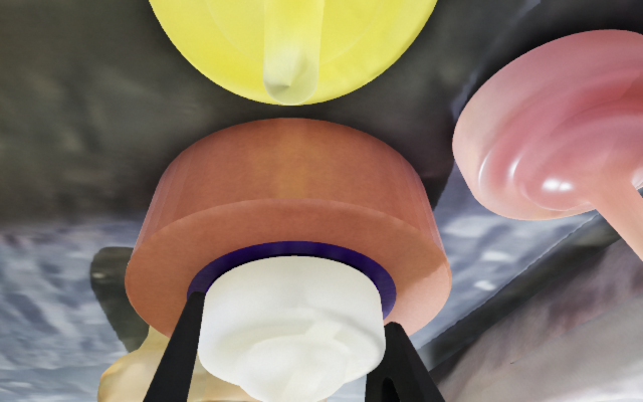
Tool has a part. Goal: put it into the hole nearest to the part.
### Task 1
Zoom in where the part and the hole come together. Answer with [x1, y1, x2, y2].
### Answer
[170, 102, 470, 402]
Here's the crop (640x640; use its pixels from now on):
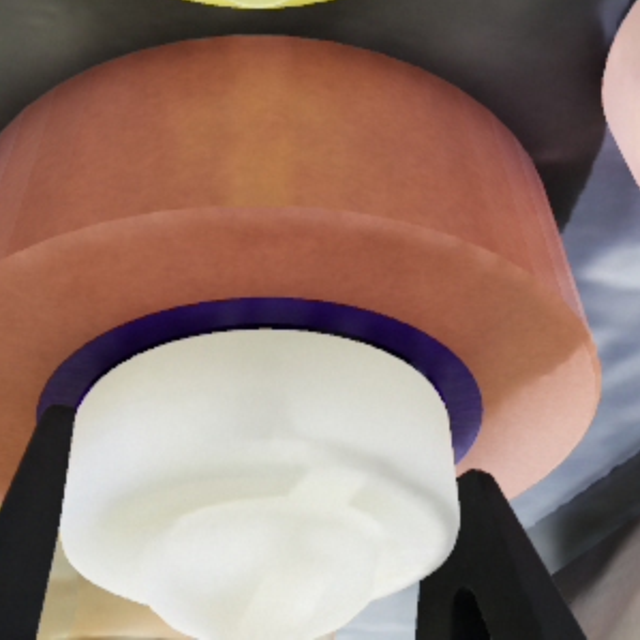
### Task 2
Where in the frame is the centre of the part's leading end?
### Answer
(262, 435)
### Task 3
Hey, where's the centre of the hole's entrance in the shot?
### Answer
(262, 437)
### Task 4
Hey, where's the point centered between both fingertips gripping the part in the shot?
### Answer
(274, 455)
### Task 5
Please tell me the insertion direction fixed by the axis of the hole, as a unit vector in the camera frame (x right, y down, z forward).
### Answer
[-0.04, -0.73, 0.68]
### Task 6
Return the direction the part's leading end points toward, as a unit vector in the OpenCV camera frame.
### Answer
[-0.04, -0.73, 0.68]
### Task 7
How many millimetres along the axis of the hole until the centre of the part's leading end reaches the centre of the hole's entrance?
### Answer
1.0 mm
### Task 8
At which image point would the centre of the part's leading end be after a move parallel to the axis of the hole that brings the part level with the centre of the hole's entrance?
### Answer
(262, 429)
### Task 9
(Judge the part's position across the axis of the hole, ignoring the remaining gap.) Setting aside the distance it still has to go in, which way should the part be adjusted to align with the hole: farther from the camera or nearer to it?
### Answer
Farther
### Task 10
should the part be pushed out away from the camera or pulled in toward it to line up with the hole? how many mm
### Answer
pushed out away from the camera, 2.6 mm
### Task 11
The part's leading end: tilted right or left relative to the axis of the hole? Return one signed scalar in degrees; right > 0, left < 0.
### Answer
0
